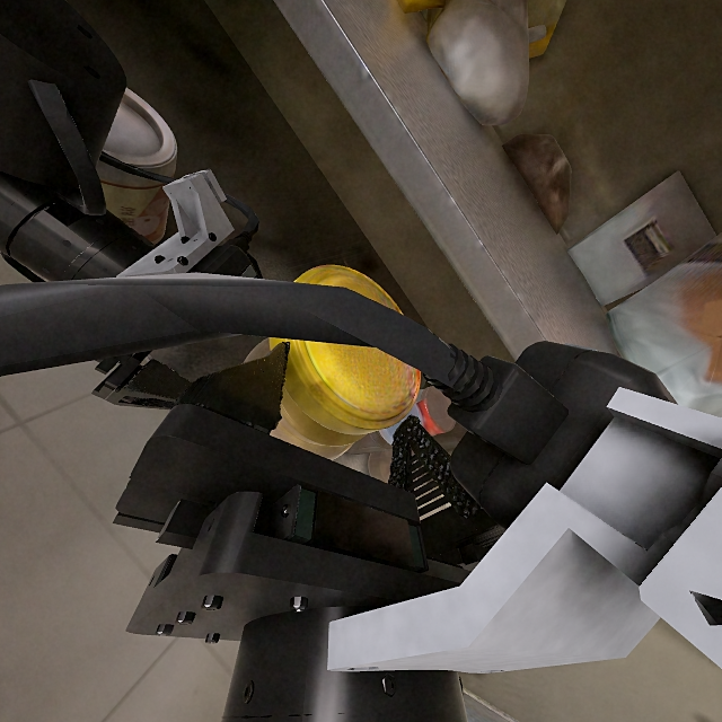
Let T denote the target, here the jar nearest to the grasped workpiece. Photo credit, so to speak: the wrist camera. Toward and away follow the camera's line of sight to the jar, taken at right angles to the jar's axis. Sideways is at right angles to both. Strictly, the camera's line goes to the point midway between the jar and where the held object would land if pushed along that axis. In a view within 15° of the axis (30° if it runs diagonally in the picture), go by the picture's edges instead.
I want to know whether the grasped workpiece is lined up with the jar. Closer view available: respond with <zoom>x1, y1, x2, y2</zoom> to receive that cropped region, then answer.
<zoom>200, 230, 490, 520</zoom>
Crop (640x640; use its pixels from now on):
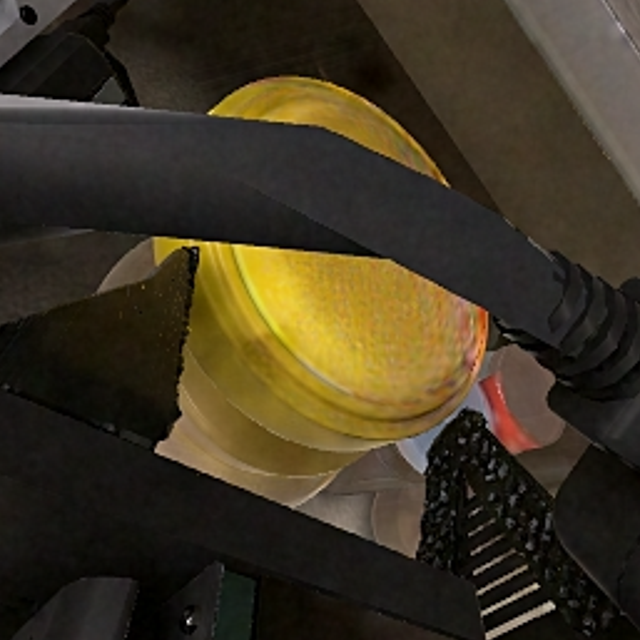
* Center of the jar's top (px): (299, 322)
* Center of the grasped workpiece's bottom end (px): (330, 266)
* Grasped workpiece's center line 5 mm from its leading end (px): (339, 261)
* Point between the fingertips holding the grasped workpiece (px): (330, 353)
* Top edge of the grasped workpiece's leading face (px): (235, 107)
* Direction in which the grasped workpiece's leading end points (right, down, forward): [-0.63, 0.32, 0.70]
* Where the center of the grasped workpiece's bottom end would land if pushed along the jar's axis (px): (277, 303)
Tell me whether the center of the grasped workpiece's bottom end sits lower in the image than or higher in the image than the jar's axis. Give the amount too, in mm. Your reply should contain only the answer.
10.6 mm higher
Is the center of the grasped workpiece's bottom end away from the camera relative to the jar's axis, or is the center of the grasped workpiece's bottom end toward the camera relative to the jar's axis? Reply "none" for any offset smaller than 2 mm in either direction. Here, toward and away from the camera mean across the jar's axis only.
Toward
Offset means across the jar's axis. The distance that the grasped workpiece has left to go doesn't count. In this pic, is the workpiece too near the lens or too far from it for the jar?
Too near
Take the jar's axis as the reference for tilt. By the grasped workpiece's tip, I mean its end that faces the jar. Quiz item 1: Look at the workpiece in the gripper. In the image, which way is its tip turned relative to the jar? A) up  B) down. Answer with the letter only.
A
